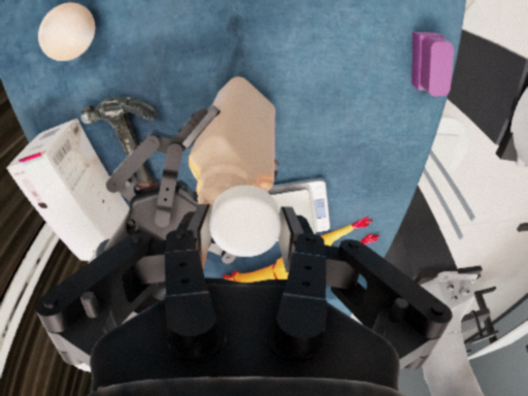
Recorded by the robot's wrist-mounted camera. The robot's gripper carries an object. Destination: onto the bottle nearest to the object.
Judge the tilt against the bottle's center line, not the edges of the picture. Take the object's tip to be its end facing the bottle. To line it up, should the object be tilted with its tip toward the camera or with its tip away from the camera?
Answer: Tilt it 16° with its tip toward the camera.
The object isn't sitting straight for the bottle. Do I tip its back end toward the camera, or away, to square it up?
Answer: Away
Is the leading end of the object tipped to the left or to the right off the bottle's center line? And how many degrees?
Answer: 2 degrees left
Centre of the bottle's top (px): [225, 204]
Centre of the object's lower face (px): [245, 215]
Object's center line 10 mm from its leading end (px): [245, 224]
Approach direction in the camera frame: [0.03, -0.69, 0.72]
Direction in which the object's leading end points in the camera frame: [-0.04, -0.48, 0.88]
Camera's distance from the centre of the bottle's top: 17.0 cm
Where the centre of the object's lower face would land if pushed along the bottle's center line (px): [246, 205]
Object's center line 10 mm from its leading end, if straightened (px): [244, 228]
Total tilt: 16 degrees
